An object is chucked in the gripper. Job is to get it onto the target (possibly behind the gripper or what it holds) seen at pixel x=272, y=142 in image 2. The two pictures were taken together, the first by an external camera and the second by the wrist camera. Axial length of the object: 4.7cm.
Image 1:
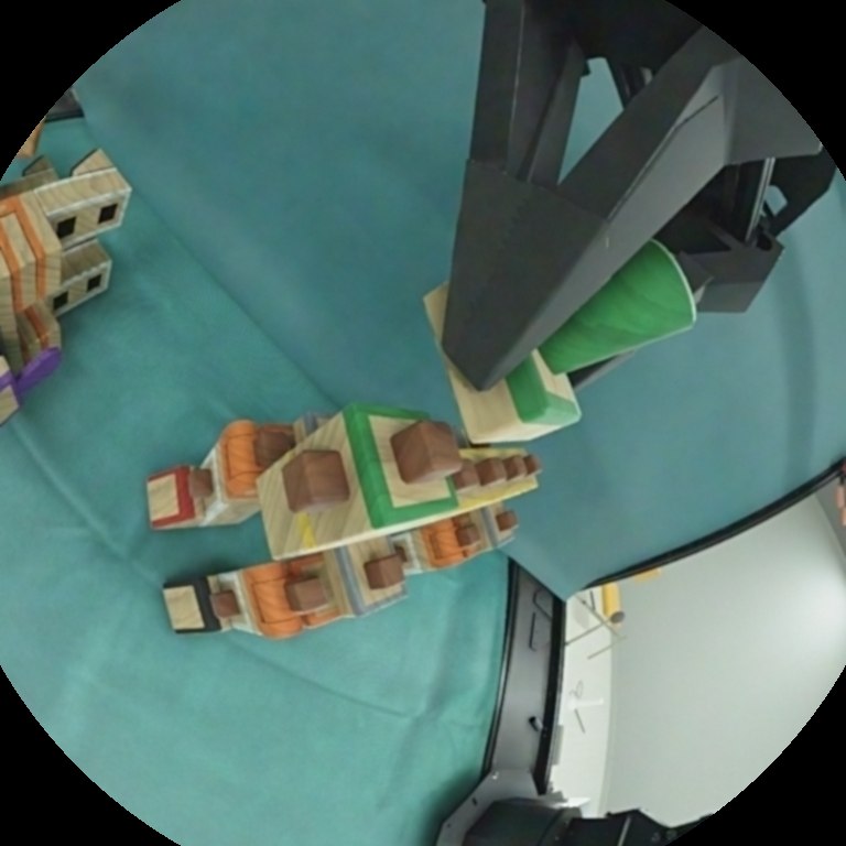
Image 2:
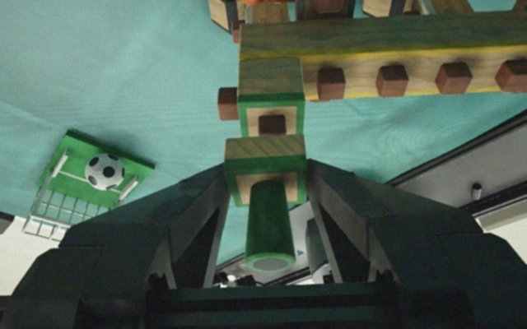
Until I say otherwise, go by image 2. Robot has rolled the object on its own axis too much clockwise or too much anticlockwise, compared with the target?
anticlockwise

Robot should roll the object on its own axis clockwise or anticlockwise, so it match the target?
clockwise

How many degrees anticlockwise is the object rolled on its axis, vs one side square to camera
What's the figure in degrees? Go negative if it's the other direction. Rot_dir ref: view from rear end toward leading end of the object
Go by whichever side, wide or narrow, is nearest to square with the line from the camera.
3

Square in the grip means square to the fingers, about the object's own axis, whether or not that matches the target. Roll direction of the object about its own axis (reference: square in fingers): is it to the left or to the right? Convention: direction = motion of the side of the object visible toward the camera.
left

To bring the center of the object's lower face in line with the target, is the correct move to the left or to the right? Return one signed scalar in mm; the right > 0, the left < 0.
2.8

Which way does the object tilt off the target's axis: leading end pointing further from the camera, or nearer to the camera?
nearer

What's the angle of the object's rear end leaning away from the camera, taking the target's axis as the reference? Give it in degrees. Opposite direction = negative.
4

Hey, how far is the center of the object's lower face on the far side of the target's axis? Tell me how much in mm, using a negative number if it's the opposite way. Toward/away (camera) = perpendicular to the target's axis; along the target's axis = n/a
-9.3

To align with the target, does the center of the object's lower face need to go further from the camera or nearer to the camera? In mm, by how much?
further, 9.3 mm

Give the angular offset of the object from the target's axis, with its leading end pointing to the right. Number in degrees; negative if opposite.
0
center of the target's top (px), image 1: (444, 442)
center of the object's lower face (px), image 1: (479, 376)
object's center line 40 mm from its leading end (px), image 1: (644, 295)
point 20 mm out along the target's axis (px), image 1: (514, 407)
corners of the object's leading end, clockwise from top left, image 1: (418, 297), (487, 333), (526, 441), (465, 445)
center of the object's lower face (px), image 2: (266, 156)
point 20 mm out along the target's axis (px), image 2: (274, 176)
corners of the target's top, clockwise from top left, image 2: (258, 133), (286, 132), (286, 150), (259, 151)
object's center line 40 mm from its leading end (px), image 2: (269, 245)
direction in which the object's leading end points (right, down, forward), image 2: [-0.02, -0.84, 0.55]
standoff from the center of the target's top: 16.1 mm
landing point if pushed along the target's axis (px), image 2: (266, 128)
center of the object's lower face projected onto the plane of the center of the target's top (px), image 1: (426, 407)
